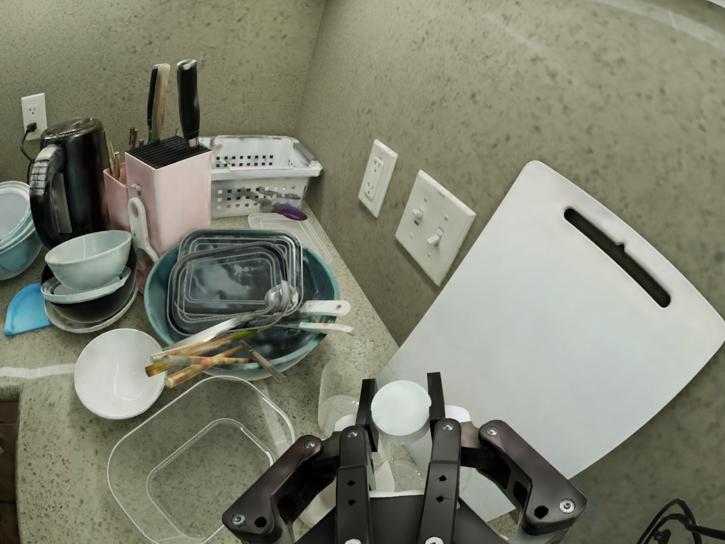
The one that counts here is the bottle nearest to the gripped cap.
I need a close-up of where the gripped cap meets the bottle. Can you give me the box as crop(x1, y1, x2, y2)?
crop(310, 340, 450, 480)
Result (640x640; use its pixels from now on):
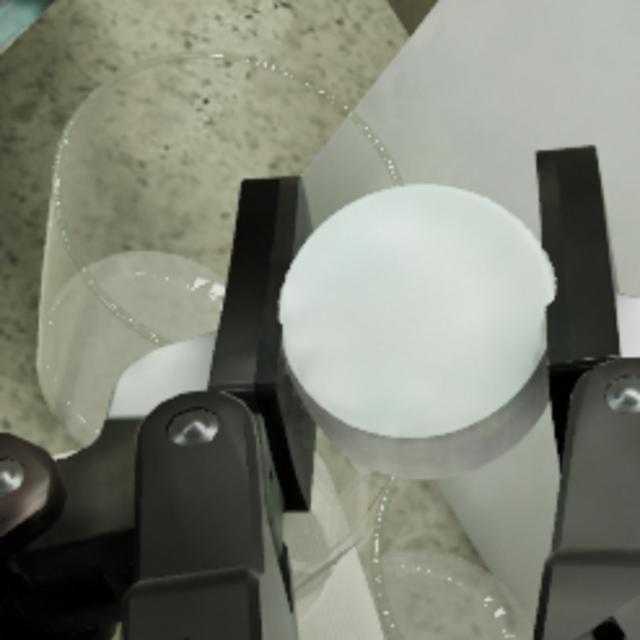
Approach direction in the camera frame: [-0.25, 0.76, 0.60]
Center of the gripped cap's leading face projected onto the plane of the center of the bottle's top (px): (329, 472)
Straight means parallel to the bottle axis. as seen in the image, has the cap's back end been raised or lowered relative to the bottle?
it's been lowered.
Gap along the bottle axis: 38 mm
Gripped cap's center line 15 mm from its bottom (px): (417, 313)
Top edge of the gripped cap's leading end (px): (418, 238)
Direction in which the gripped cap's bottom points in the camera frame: [0.19, 0.68, 0.70]
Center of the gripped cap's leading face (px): (429, 355)
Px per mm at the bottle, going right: 7.3
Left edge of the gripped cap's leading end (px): (298, 362)
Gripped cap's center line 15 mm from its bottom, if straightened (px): (478, 296)
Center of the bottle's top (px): (285, 488)
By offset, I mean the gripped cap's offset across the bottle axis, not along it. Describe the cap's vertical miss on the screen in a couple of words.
Too far up
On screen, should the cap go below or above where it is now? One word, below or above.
below
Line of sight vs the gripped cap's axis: 19°
